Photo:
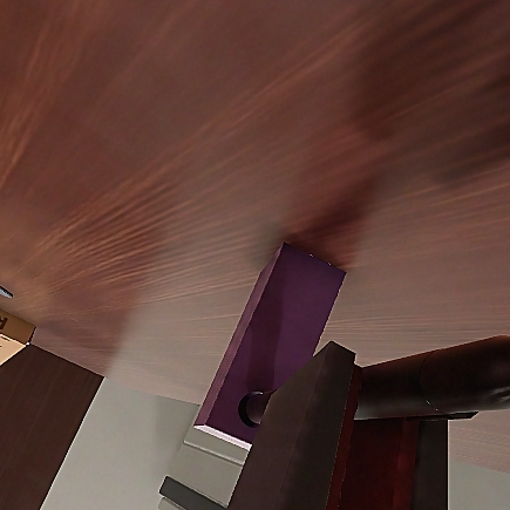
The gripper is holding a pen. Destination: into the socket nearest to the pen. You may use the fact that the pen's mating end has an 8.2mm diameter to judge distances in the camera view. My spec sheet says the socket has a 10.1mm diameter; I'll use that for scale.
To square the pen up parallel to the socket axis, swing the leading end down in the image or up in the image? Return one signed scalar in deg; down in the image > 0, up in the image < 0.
0
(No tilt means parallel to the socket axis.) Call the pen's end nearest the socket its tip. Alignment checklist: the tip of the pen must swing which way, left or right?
right
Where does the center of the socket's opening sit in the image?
[256, 409]
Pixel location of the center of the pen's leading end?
[259, 408]
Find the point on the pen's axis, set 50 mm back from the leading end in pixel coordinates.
[333, 397]
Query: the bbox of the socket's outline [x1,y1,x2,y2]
[238, 391, 273, 428]
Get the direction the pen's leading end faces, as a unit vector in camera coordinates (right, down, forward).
[-0.34, 0.15, 0.93]
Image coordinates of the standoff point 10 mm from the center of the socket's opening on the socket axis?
[263, 408]
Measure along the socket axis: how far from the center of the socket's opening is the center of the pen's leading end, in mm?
Hard to tell from nearly end-on: about 0 to 7 mm. A look from the side would settle it.
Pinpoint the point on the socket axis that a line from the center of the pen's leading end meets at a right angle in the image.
[258, 409]
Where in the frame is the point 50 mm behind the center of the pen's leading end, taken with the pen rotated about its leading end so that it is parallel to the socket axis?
[310, 398]
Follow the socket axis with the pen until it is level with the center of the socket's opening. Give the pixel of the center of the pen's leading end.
[257, 409]
